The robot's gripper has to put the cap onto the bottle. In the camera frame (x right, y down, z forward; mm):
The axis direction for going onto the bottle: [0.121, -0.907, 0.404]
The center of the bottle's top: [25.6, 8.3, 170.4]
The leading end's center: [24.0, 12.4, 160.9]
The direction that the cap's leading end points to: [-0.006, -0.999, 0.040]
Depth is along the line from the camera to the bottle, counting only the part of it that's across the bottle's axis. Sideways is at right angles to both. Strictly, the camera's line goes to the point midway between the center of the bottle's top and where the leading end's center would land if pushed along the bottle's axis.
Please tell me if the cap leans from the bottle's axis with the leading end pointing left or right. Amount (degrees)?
left, 4.3°

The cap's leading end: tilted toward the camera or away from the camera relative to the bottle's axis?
toward

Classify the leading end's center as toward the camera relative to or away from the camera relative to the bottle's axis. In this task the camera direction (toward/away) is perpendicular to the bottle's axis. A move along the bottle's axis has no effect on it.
toward

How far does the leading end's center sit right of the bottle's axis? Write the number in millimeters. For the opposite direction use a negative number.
0.1
